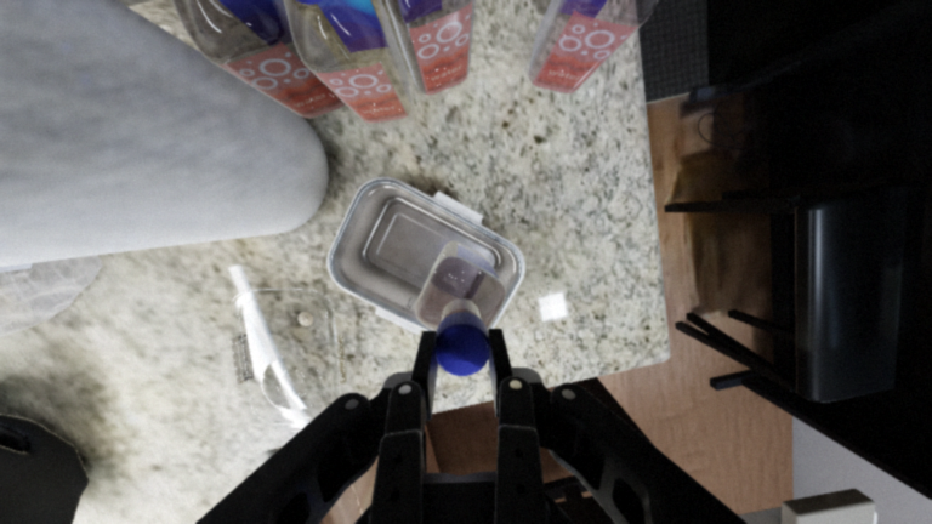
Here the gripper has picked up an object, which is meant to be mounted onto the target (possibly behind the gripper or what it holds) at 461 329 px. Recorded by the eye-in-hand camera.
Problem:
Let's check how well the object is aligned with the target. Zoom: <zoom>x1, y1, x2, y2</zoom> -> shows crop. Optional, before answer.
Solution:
<zoom>390, 270, 520, 400</zoom>
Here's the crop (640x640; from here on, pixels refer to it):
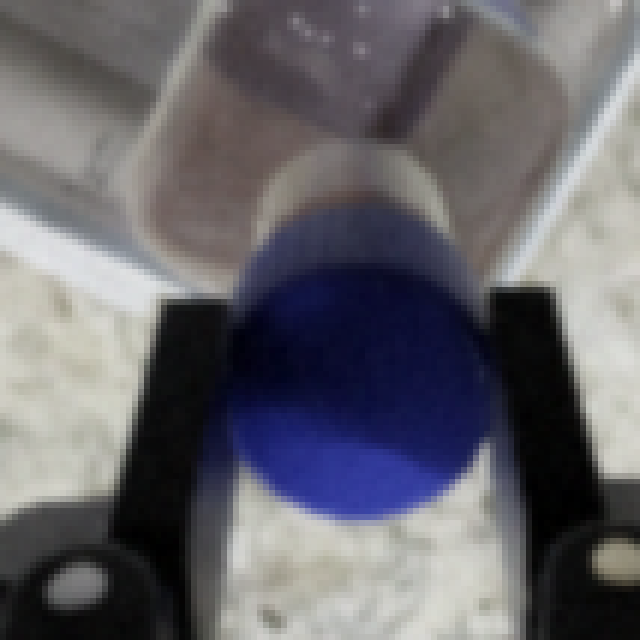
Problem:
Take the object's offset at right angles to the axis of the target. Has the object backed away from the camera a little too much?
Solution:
Yes
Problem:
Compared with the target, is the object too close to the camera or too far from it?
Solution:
Too far
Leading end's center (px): [358, 329]
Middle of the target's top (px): [354, 289]
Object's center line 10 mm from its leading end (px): [358, 369]
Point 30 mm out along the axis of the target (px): [358, 413]
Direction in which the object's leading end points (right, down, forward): [-0.02, -0.18, 0.98]
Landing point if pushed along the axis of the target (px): [357, 305]
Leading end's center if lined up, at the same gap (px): [355, 312]
